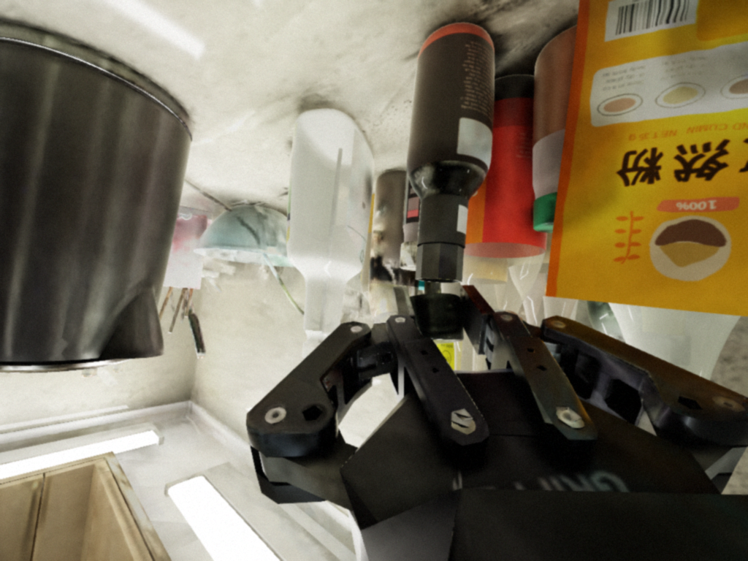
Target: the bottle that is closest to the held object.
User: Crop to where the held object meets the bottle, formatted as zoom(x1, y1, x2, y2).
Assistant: zoom(370, 250, 500, 380)
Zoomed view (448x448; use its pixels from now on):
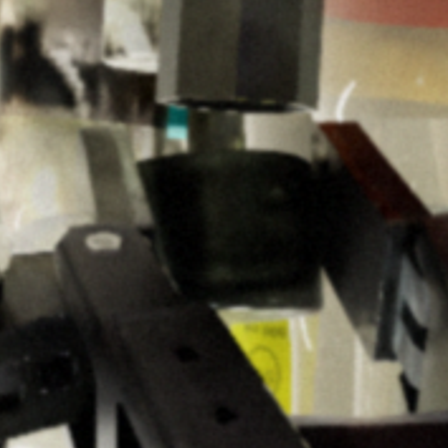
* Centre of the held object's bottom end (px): (209, 171)
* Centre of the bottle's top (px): (234, 106)
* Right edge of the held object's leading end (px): (313, 164)
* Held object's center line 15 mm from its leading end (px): (216, 260)
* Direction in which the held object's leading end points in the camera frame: [-0.03, -0.96, 0.27]
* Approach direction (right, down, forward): [0.08, -0.99, 0.08]
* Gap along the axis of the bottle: 12 mm
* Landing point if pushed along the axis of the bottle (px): (213, 98)
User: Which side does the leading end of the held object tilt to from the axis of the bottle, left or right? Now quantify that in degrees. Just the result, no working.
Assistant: 8° left
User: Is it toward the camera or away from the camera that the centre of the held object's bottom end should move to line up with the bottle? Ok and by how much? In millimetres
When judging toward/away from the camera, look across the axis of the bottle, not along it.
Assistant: Unclear from this view: probably between 4 mm toward and 17 mm away. I'd look again from closer, or from another side.
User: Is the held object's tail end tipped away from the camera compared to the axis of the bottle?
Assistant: No
